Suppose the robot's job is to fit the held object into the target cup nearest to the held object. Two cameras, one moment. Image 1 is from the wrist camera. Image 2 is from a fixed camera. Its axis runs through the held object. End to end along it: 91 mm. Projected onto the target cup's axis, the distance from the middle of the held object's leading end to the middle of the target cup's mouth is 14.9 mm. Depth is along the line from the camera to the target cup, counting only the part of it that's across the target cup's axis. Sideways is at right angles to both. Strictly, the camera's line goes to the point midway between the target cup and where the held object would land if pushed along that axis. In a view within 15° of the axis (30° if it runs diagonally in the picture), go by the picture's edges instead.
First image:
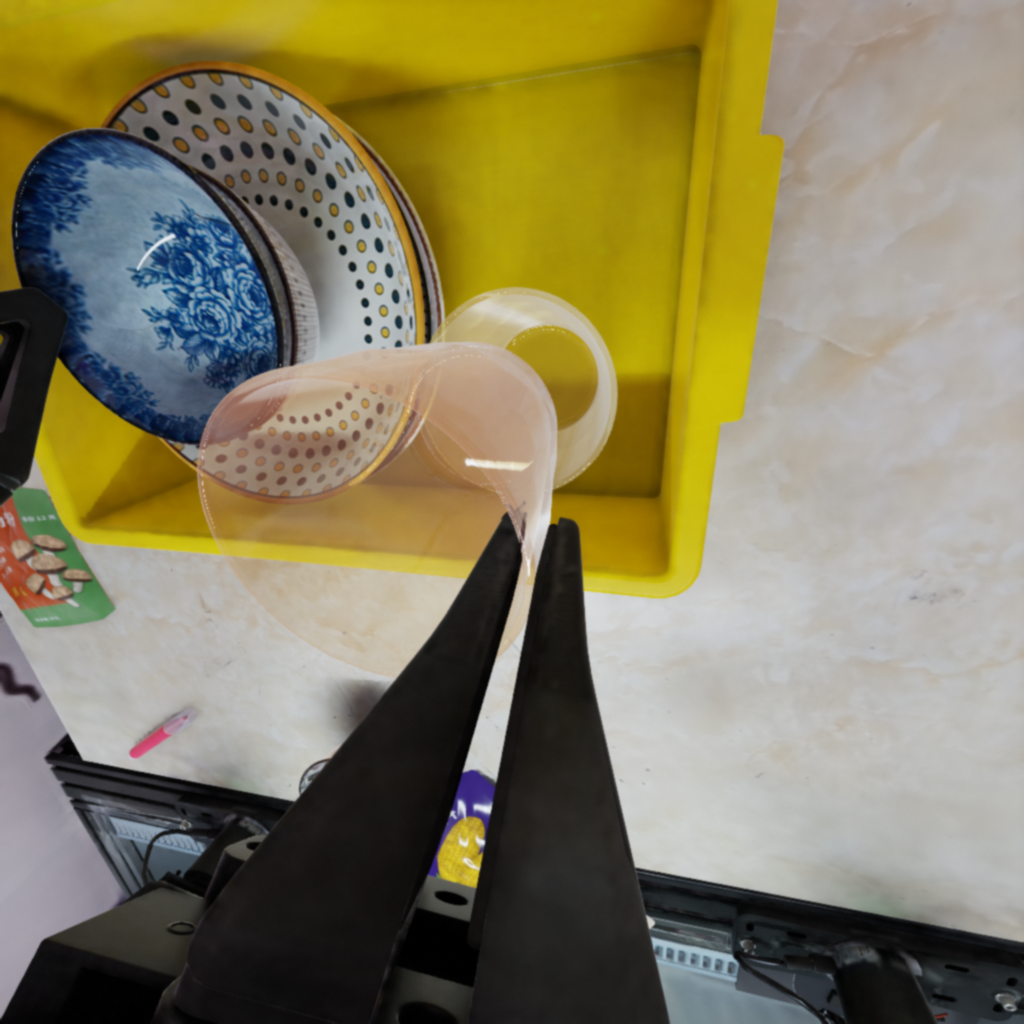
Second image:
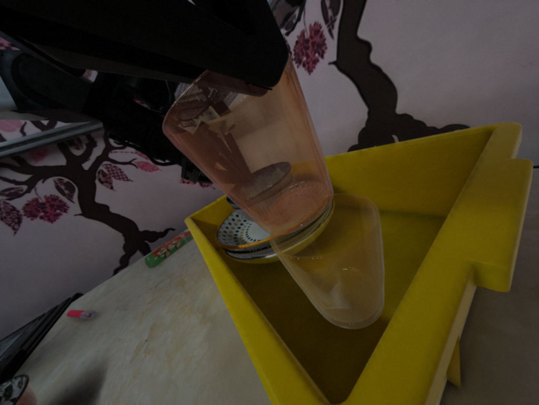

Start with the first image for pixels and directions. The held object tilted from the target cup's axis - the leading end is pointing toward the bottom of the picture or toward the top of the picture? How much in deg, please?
7° up
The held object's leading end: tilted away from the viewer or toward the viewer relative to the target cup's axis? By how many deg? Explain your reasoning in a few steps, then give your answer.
Leading end at (480, 423)
50 mm back along its center line: (428, 478)
If it were straight, that would be at (430, 454)
The difference has a component of 15.6 px away from the viewer
At about 2.94 px/mm, that's 15.6 / 2.94 = 5.3 mm
Its back end leans asin(5.3 / 50) = 6° that way, so its leading end points toward the viewer
Answer: 6° toward
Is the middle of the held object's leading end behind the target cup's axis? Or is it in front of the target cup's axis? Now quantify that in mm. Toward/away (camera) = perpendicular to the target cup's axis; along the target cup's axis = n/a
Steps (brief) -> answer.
The first image: leading end at (480, 423), target cup at (513, 400)
The second image: leading end at (295, 207), target cup at (316, 219)
Let g be the gap along the axis, d the offset away from the first image's camera, and s the offset downward in the first image
s ≈ 1.3 mm
In the first image it looks 15.7 mm out along the axis: 0.27 g + 0.96 d - 0.01 s = 15.7
In the second image it looks 14.4 mm out along the axis: 0.86 g + 0.18 d - 0.48 s = 14.4
Solving: g = 14.9 mm, d = 12.2 mm
Answer: 12.2 mm behind
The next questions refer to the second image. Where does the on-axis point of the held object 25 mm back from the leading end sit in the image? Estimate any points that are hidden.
(279, 182)
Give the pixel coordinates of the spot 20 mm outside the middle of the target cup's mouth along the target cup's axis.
(308, 197)
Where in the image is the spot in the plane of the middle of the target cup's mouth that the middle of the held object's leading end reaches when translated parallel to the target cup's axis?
(302, 222)
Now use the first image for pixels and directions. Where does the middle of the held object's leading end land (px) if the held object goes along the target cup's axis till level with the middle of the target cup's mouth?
(490, 417)
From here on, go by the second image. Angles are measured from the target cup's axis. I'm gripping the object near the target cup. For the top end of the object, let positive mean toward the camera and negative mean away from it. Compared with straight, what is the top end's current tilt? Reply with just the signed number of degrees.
4
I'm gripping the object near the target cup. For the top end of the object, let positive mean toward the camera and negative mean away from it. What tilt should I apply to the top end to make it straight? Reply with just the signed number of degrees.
-4
